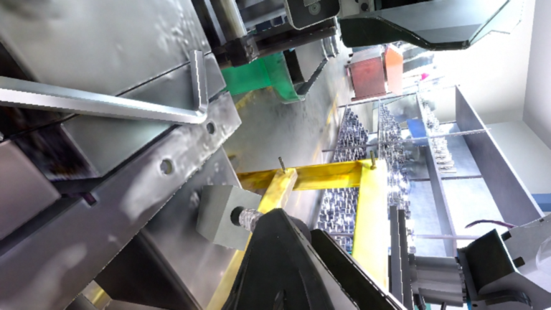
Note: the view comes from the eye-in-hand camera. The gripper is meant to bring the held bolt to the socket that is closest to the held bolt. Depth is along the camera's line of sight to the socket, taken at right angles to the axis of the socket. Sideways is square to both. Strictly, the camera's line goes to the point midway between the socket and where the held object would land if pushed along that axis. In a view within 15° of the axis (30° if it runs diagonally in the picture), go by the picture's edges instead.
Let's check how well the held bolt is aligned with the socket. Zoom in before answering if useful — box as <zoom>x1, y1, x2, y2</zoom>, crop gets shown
<zoom>190, 160, 290, 260</zoom>
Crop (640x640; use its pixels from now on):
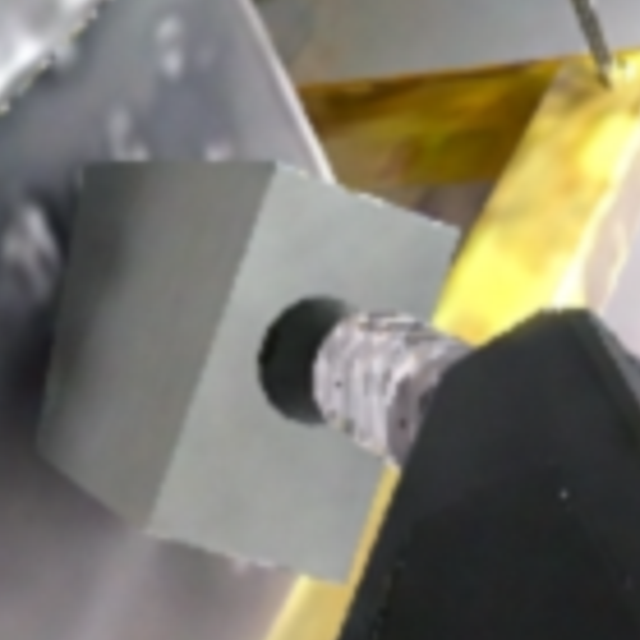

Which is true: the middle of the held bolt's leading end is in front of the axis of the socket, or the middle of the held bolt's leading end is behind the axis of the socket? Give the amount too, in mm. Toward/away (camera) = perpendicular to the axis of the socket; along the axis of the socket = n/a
in front, 2.0 mm

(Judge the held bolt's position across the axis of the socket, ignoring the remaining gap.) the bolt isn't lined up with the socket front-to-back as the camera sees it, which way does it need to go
back, away from the camera

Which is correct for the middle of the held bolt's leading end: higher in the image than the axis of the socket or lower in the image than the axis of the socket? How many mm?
higher, 0.3 mm

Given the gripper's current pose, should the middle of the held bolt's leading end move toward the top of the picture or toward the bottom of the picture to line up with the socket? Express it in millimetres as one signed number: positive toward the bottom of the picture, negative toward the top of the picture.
0.3

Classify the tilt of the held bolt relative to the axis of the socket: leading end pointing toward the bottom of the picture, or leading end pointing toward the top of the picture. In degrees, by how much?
up, 4°

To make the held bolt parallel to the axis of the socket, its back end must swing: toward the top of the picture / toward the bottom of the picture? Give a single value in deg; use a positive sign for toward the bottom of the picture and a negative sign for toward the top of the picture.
-4
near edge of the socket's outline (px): [260, 342]
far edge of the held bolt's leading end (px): [428, 389]
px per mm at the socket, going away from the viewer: 11.1
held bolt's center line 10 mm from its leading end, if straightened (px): [424, 387]
